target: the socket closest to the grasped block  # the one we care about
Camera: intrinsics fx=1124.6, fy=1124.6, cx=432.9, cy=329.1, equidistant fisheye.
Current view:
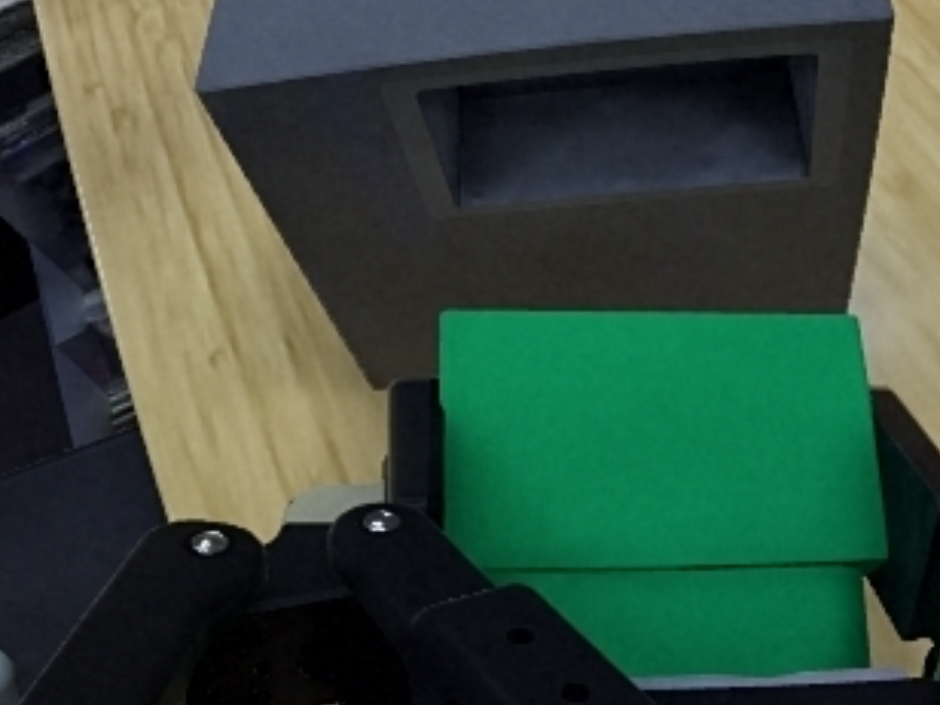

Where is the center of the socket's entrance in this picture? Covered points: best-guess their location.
[624, 134]
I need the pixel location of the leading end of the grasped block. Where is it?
[640, 356]
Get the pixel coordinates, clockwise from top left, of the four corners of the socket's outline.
[413, 91], [819, 52], [809, 178], [455, 208]
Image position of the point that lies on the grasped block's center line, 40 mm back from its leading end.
[655, 608]
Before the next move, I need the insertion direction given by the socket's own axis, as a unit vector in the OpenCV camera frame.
[0.04, -0.87, 0.49]
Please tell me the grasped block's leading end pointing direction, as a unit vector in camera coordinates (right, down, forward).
[0.01, -0.90, 0.43]
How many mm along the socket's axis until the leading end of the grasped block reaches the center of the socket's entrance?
37.0 mm
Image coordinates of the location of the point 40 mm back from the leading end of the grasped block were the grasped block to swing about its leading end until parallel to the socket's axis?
[650, 604]
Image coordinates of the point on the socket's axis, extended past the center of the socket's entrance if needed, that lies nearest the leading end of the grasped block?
[636, 327]
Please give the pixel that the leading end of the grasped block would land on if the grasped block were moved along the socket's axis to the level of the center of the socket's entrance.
[628, 168]
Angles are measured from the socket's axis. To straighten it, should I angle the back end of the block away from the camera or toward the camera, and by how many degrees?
Toward the camera, 4 degrees
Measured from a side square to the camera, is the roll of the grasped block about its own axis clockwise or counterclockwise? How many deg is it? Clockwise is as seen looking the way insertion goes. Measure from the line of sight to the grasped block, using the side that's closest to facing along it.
Clockwise, 12 degrees
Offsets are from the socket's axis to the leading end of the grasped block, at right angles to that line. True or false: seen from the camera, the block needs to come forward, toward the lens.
True
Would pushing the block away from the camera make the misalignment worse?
Yes
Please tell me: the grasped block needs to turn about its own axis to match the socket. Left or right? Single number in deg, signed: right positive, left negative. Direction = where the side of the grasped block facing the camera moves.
-13
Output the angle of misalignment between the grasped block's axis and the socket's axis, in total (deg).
4 degrees
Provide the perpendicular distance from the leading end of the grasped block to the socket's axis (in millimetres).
9.3 mm
